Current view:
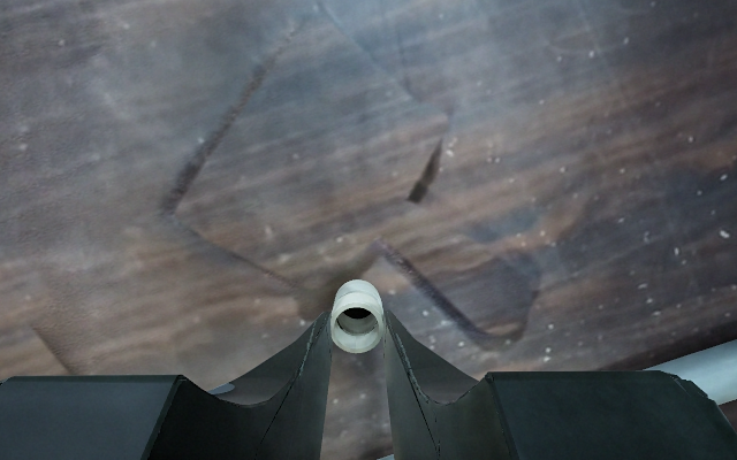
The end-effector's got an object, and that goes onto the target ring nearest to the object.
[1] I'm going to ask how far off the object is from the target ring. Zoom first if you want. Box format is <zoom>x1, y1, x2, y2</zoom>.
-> <zoom>320, 260, 440, 380</zoom>
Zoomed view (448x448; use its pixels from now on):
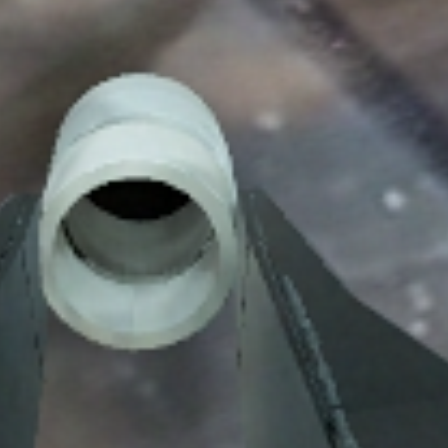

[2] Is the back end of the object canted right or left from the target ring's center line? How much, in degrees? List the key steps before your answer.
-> Leading end at [138, 212]
10 mm back along its center line: [136, 254]
If it were straight, that would be at [137, 247]
The difference has a component of 1.1 px left
At about 9.78 px/mm, that's 1.1 / 9.78 = 0.1 mm
Its back end leans asin(0.1 / 10) = 1° that way, so its leading end points right
Answer: Left, 1 degree

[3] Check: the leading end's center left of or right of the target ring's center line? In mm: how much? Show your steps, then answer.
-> Leading end at [138, 212], target ring at [140, 204]
Gap along the axis ≈ 2.0 mm
Pushed straight on, it lands at [138, 206]
Its miss has a component of 1.7 px left
Scale that way ≈ 9.03 px/mm
Offset = 1.7 / 9.03 = 0.2 mm
Answer: Left, 0.2 mm
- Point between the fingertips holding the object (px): [136, 178]
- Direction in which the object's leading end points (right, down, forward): [0.00, -0.19, 0.98]
